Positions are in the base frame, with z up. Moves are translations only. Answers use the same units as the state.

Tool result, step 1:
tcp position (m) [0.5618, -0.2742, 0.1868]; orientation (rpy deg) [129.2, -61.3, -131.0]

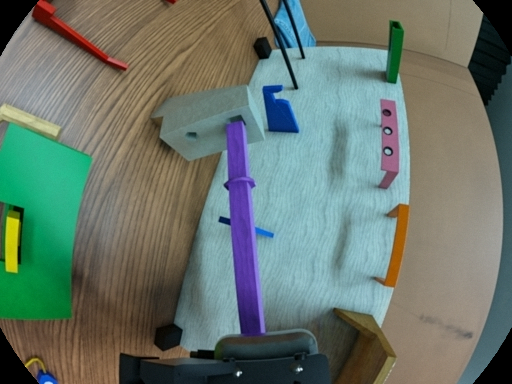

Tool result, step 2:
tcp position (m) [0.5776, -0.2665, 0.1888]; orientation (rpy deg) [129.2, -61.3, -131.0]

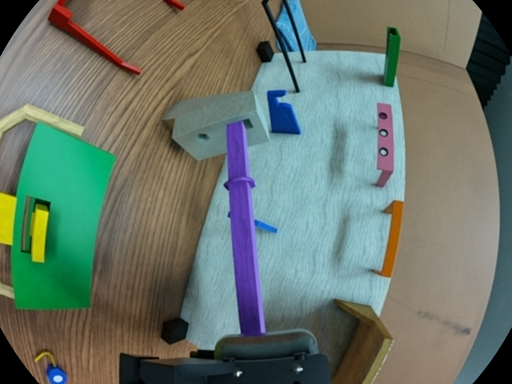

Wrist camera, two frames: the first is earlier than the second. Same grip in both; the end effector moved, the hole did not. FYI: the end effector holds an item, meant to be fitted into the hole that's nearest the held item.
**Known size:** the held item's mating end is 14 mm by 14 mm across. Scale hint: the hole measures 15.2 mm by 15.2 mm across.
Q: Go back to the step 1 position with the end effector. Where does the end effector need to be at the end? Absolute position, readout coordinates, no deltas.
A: [0.5618, -0.2742, 0.1868]
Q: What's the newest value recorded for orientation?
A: [129.2, -61.3, -131.0]
